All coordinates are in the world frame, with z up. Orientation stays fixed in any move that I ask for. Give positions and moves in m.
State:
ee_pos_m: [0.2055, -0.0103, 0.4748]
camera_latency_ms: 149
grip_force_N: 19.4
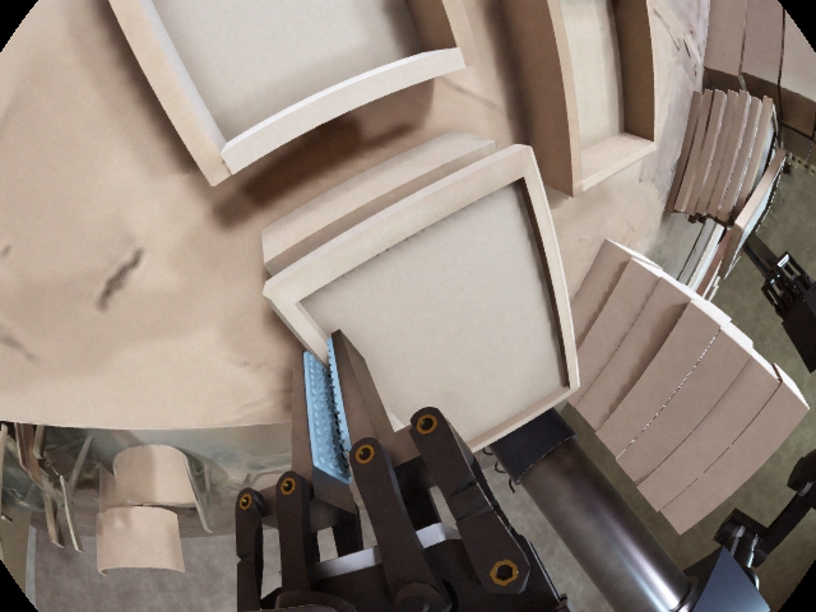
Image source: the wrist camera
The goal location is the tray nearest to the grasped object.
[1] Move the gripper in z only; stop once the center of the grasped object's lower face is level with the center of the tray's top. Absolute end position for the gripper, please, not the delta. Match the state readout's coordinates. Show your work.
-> Now at [0.2055, -0.0103, 0.4748]
Move by [0.0000, 0.0000, -0.0312]
x: 0.2055 + 0.0000 = 0.2055
y: -0.0103 + 0.0000 = -0.0103
z: 0.4748 - 0.0312 = 0.4436
So: [0.2055, -0.0103, 0.4436]
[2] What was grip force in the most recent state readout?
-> 19.4 N
